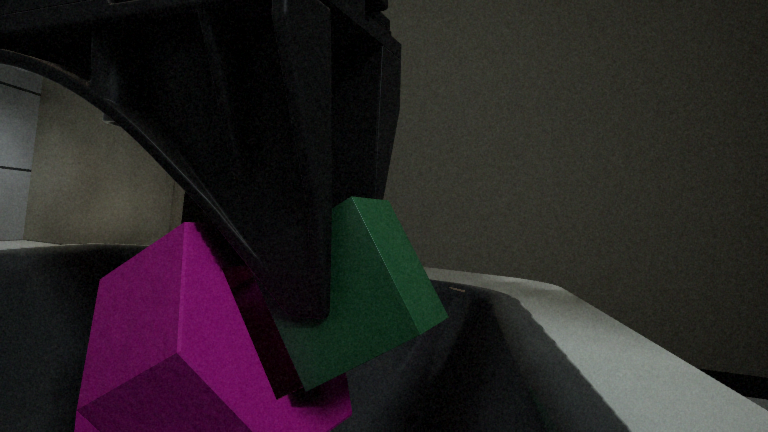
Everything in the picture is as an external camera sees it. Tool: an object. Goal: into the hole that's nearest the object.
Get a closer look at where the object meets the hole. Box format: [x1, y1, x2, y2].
[150, 122, 460, 432]
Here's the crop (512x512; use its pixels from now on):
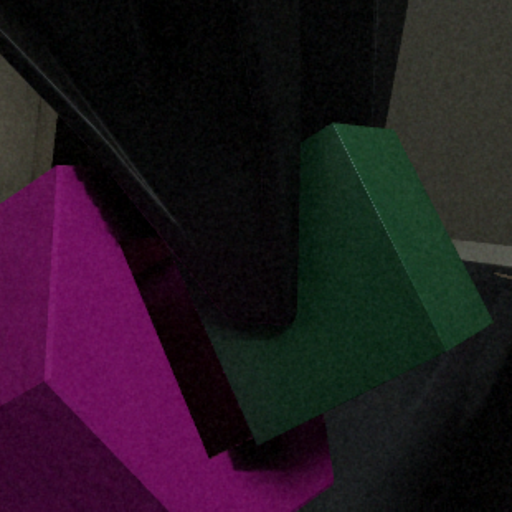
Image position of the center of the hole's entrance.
(207, 334)
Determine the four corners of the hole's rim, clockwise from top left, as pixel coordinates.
(117, 240), (206, 232), (288, 419), (209, 459)
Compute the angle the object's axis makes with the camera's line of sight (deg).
59
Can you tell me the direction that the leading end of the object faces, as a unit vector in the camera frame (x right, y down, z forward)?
[-0.81, 0.49, 0.32]
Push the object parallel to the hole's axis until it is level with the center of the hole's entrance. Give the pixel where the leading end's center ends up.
(213, 341)
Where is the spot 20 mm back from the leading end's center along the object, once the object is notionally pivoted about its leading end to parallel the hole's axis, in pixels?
(339, 272)
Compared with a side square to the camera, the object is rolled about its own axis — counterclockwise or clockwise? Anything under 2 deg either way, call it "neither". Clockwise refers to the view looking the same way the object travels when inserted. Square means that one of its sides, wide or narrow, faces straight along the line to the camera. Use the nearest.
clockwise
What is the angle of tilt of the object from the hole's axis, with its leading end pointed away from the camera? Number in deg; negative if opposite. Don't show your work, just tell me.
0
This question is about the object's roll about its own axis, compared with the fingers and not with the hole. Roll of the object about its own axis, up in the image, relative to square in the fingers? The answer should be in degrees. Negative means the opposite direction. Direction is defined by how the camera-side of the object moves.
0
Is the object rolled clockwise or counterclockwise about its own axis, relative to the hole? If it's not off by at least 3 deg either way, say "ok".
ok
